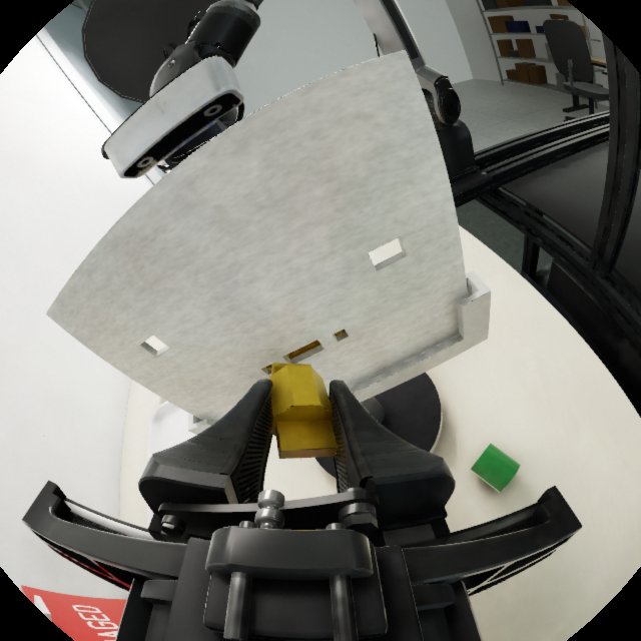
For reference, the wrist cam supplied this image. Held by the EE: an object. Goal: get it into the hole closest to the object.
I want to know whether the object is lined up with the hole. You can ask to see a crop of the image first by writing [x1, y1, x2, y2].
[180, 280, 390, 490]
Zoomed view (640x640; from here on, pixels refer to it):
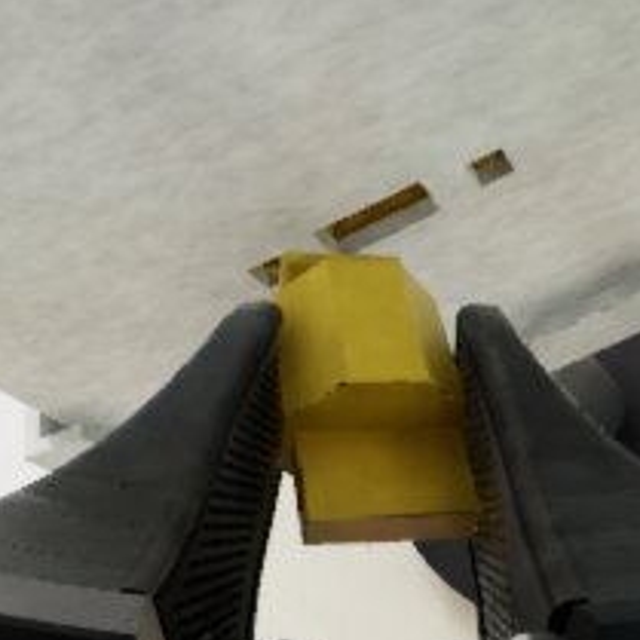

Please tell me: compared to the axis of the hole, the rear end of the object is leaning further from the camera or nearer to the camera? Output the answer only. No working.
nearer

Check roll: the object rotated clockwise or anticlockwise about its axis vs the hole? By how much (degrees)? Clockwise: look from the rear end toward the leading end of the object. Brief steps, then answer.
Across its leading end, its midline runs from (279,265) to (397,269)
Matched to the hole, that would run from (290,295) to (390,237)
So it's rolled about 41° clockwise
Answer: clockwise, 41 degrees

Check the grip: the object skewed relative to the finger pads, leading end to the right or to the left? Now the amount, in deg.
left, 9 degrees

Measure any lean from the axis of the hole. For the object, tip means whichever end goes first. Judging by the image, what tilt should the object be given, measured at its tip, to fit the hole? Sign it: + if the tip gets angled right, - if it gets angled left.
2°

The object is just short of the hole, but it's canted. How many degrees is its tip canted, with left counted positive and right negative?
+2°

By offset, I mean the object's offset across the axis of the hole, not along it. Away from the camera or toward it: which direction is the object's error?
Toward the camera.

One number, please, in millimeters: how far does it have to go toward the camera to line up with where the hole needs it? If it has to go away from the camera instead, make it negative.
-5.6 mm

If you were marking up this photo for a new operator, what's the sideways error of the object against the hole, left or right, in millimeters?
Left, 7.9 mm

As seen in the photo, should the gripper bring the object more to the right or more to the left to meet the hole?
It should bring it more to the right.

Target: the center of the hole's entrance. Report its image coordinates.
(377,223)

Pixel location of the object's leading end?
(339,267)

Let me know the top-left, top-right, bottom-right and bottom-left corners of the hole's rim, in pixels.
(314,235), (418,184), (440,210), (339,258)

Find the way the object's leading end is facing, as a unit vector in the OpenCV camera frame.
[-0.20, -0.48, 0.85]

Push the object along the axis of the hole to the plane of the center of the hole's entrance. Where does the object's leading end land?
(330,210)
